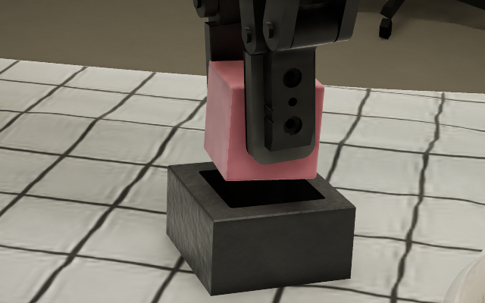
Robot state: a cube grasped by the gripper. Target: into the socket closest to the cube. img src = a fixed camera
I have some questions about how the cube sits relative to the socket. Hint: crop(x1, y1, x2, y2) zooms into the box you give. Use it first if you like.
crop(140, 80, 350, 290)
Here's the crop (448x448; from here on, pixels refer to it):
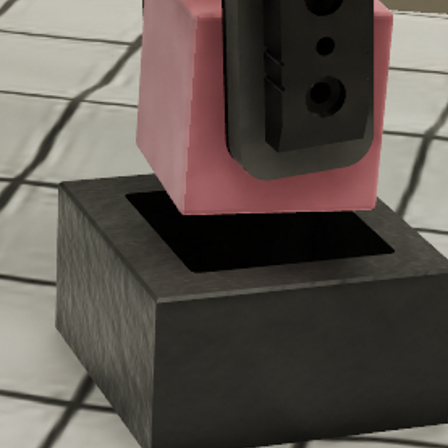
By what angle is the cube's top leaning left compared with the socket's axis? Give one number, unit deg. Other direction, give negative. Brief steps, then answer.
Lower end at (252, 177)
10 mm back along its center line: (256, 119)
If it were straight, that would be at (255, 119)
The difference has a component of 1.8 px right
At about 6.25 px/mm, that's 1.8 / 6.25 = 0.3 mm
Its top leans asin(0.3 / 10) = 2° that way, so its lower end points left
Answer: -2
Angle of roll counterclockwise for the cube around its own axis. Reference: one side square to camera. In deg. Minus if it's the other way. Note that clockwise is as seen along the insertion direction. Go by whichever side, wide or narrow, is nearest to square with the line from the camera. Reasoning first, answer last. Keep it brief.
Across its lower end, its midline runs from (156, 180) to (346, 175)
Square to the camera, that would run from (153, 170) to (351, 185)
So it's rolled about 17° counterclockwise
Answer: 17
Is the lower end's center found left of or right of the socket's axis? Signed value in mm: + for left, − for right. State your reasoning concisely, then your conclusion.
Lower end at (252, 177), socket at (257, 222)
Gap along the axis ≈ 9.5 mm
Pushed straight in, it lands at (249, 232)
Its miss has a component of 6.9 px left
Scale that way ≈ 6.12 px/mm
Offset = 6.9 / 6.12 = 1.1 mm
Answer: 1.1
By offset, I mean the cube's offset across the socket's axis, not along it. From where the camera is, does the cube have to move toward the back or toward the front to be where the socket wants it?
back
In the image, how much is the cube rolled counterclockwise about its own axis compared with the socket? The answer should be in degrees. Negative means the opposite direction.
-5
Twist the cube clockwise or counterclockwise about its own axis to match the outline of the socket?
counterclockwise
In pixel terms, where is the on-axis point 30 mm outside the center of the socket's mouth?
(265, 48)
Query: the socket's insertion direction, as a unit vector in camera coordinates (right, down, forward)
[-0.04, 0.94, 0.34]
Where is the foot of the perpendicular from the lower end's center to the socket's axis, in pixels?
(259, 168)
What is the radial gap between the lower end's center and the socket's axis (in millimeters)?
4.7
